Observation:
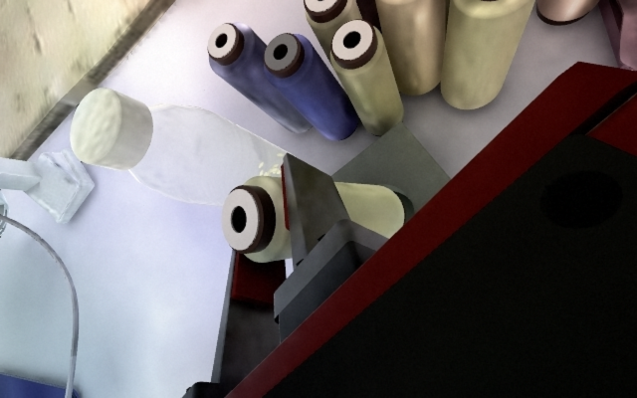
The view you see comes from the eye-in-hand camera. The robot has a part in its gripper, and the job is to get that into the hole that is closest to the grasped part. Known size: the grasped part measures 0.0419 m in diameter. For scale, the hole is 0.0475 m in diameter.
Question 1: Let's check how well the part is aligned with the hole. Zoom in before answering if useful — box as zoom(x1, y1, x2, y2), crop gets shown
zoom(230, 0, 570, 340)
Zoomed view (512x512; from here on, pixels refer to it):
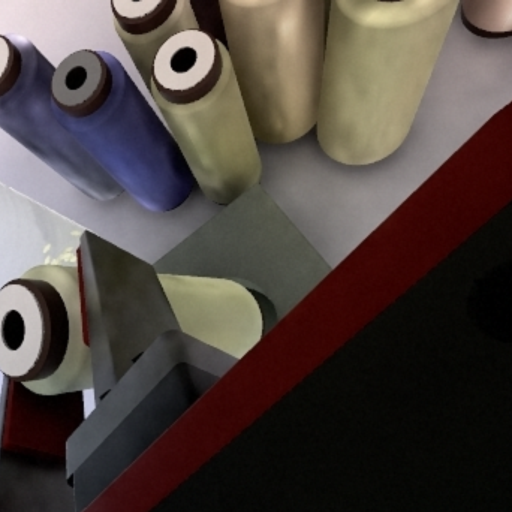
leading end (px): [225, 323]
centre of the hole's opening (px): [228, 323]
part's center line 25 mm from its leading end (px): [198, 324]
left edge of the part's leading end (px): [190, 324]
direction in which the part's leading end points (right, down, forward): [0.63, 0.03, 0.77]
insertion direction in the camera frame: [0.38, 0.11, 0.92]
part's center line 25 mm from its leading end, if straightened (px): [215, 319]
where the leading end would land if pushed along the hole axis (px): [229, 324]
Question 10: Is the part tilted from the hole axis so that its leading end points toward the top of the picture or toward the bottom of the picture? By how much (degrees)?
3.9° up
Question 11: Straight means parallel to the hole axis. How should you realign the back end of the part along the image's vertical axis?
Tilt it up
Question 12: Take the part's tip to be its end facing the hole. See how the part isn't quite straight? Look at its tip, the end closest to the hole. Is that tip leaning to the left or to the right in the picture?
Right
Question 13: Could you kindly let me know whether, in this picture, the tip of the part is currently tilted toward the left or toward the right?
The tip is tilted toward the right.
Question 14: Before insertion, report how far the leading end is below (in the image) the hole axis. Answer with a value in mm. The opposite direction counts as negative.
0.5
